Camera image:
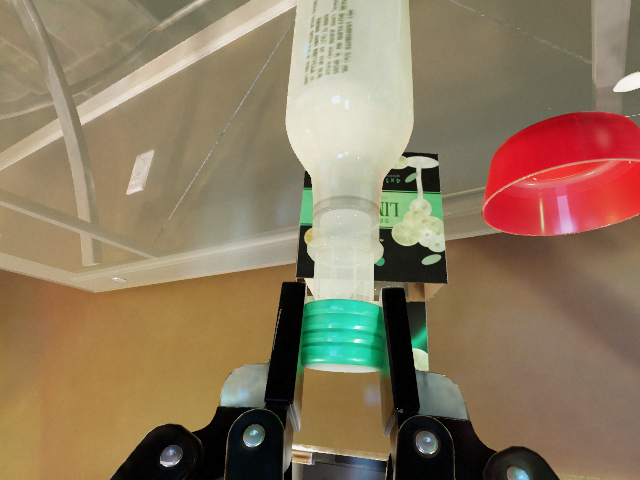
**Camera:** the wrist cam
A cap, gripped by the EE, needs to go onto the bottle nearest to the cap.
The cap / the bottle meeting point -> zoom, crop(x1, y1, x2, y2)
crop(270, 240, 410, 380)
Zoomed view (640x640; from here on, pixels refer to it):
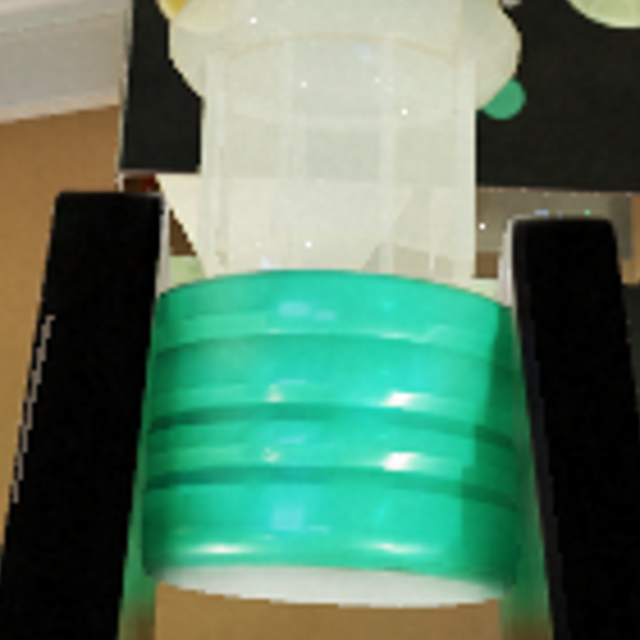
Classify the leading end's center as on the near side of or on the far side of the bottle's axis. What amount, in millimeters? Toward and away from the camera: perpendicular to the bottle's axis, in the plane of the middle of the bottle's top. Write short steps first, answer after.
Leading end at [333, 314], bottle at [335, 269]
Gap along the axis ≈ 3.9 mm
Pushed straight on, it lands at [335, 258]
Its miss has a component of 10.9 px to the near side
Scale that way ≈ 3.52 px/mm
Offset = 10.9 / 3.52 = 3.1 mm
Answer: near side, 3.1 mm
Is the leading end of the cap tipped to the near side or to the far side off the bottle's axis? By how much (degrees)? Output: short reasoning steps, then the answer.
If it were straight, the cap would be seen about 78° from end-on
It's seen about 76° from end-on
Its rear end leans 78 - 76 = 2° to the near side, so its leading end points to the far side
Answer: far side, 2°
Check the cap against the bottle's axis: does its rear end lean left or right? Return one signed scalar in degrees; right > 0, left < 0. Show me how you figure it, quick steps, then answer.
Leading end at [333, 314]
10 mm back along its center line: [328, 465]
If it were straight, that would be at [328, 466]
The difference has a component of 0.0 px left
At about 15.36 px/mm, that's 0.0 / 15.36 = 0.0 mm
Its rear end leans asin(0.0 / 10) = 0° that way
Answer: 0
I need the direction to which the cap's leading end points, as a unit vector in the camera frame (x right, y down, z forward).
[0.06, -0.92, 0.39]
